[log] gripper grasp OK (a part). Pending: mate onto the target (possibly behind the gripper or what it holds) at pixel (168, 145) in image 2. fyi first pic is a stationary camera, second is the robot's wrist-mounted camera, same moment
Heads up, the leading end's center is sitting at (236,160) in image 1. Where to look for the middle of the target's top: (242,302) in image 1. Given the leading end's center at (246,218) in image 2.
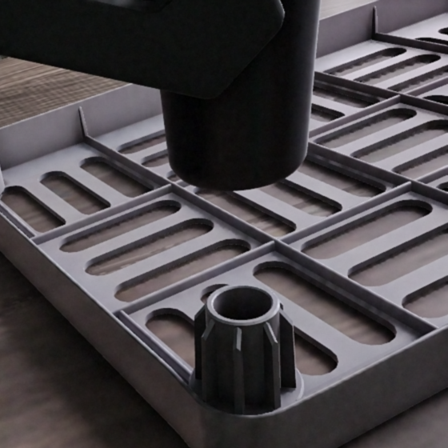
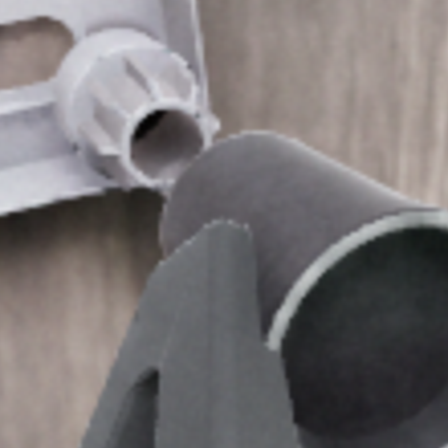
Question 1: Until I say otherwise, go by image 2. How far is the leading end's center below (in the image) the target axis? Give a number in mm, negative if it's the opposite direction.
2
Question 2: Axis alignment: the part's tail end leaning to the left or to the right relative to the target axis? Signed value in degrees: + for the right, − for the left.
3
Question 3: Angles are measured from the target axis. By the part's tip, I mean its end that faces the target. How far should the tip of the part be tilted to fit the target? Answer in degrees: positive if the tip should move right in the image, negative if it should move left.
+3°
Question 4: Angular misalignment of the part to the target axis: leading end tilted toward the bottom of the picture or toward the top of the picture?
up
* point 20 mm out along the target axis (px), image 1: (240,213)
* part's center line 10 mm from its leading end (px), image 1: (235,105)
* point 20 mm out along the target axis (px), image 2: (204,180)
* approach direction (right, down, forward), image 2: [-0.36, -0.29, 0.89]
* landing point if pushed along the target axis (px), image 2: (181,156)
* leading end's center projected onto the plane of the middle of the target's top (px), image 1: (239,310)
